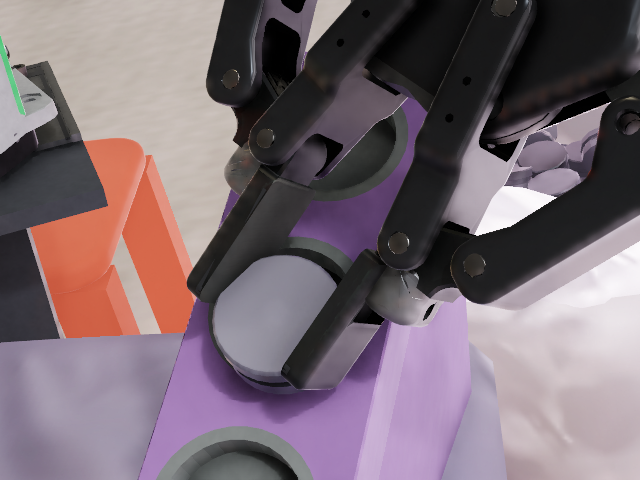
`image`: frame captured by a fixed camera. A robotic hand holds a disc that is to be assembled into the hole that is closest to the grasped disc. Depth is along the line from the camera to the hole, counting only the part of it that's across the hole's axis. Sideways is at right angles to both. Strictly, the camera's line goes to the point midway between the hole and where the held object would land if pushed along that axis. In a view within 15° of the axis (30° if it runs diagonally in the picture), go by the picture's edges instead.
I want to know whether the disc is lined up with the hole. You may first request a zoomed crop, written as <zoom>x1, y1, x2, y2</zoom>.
<zoom>80, 130, 430, 480</zoom>
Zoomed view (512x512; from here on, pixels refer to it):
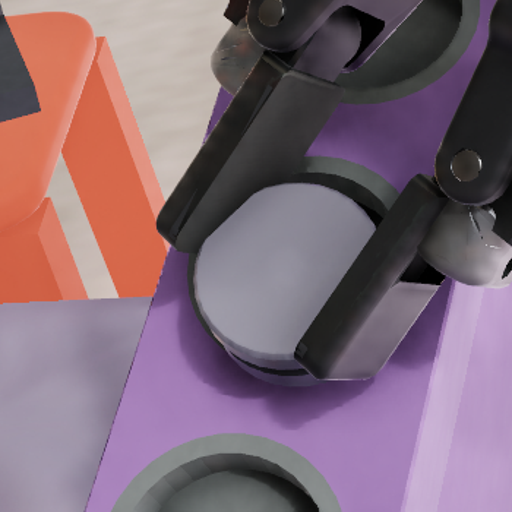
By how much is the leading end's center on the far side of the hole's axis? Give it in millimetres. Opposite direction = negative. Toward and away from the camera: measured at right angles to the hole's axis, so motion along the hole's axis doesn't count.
-9.1
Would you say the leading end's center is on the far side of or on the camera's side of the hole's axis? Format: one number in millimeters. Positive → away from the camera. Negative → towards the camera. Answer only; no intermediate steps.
-9.1
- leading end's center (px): (304, 302)
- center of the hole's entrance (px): (302, 260)
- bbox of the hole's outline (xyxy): [206, 172, 401, 353]
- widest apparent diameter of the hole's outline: 200 px
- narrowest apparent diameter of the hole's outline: 176 px
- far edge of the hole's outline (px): (265, 183)
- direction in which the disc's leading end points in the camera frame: [0.16, 0.47, 0.87]
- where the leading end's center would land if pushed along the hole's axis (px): (306, 306)
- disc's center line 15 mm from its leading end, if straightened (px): (287, 267)
